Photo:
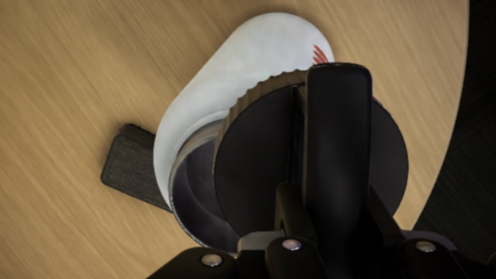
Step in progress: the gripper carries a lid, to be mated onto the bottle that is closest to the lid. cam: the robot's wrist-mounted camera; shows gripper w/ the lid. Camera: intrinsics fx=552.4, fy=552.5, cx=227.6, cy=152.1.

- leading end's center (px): (303, 156)
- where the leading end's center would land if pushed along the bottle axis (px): (303, 150)

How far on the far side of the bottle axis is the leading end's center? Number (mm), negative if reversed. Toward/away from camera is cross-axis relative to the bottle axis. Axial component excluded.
-27

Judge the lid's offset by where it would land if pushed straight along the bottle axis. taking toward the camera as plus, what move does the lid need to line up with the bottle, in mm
-27 mm
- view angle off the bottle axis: 28 degrees
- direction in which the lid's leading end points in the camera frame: [0.00, -0.35, 0.93]
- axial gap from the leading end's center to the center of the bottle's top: 6 mm
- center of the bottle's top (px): (235, 198)
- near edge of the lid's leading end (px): (323, 69)

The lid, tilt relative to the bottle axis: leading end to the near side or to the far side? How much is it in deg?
far side, 3 degrees

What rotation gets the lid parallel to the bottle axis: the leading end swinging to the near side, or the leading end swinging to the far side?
near side

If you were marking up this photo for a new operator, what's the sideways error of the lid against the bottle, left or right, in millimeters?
Right, 23 mm

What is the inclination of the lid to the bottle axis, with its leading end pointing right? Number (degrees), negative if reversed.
-9

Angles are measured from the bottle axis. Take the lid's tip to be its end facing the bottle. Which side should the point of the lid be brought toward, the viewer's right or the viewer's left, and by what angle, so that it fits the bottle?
The viewer's right, 9°
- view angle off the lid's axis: 23 degrees
